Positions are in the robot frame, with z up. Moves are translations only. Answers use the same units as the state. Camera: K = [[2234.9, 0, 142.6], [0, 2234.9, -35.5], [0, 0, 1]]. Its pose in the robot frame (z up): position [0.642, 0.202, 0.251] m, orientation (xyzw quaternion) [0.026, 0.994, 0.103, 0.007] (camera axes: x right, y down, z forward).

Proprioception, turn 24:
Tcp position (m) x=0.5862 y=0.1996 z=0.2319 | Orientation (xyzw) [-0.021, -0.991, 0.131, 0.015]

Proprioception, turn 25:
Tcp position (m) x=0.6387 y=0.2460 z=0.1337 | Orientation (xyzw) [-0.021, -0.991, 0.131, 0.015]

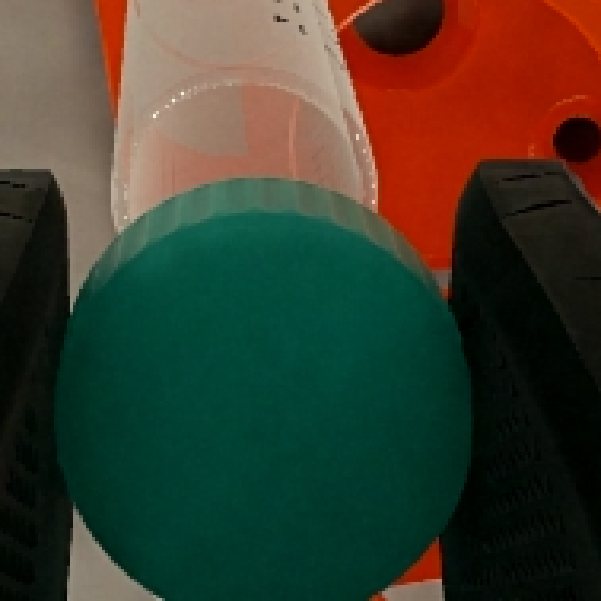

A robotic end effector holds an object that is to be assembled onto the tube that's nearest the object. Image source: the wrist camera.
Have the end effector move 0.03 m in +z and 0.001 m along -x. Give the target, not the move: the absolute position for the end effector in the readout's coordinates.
x=0.6377 y=0.2460 z=0.1637

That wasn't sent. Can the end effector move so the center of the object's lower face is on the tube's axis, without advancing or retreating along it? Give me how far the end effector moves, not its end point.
x=0.0000 y=-0.0037 z=0.0000

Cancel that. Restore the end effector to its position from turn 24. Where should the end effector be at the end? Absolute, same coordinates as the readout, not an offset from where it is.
x=0.5862 y=0.1996 z=0.2319
